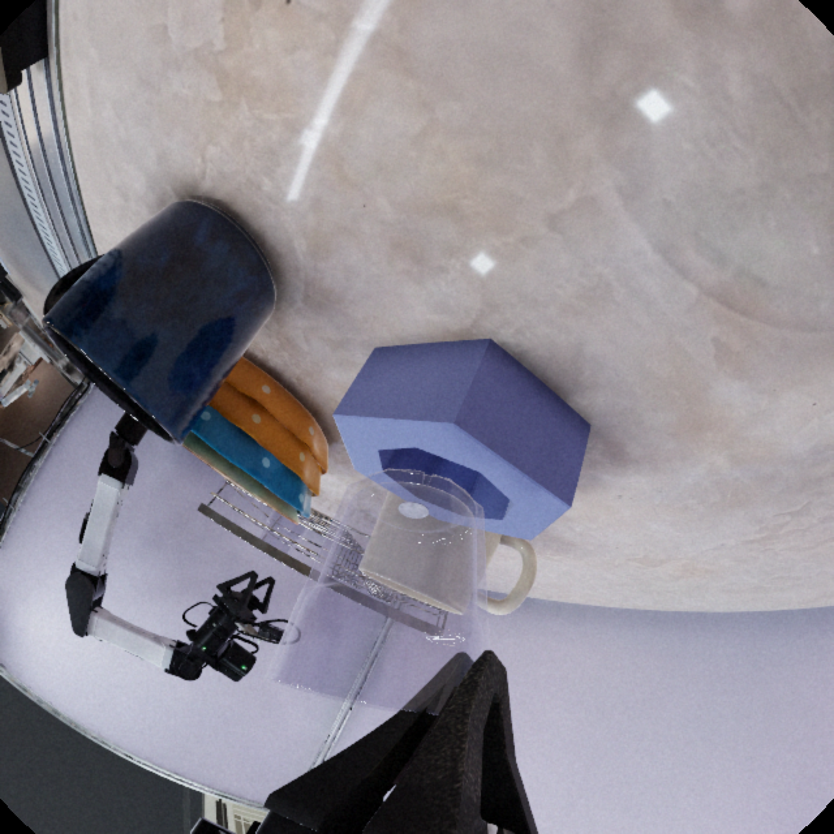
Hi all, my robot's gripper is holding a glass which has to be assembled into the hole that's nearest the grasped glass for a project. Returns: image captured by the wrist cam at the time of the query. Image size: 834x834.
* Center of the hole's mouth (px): (443, 487)
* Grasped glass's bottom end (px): (414, 505)
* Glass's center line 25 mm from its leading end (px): (405, 553)
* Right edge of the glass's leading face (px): (474, 519)
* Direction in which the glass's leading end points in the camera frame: [0.15, -0.71, 0.69]
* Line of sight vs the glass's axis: 59 deg
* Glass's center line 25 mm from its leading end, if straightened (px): (391, 553)
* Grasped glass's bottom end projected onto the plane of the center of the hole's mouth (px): (425, 480)
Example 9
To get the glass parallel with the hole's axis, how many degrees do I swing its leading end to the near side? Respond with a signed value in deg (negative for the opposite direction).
17
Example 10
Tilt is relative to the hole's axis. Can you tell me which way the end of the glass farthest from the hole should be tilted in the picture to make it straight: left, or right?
Left
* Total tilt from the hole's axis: 21 deg
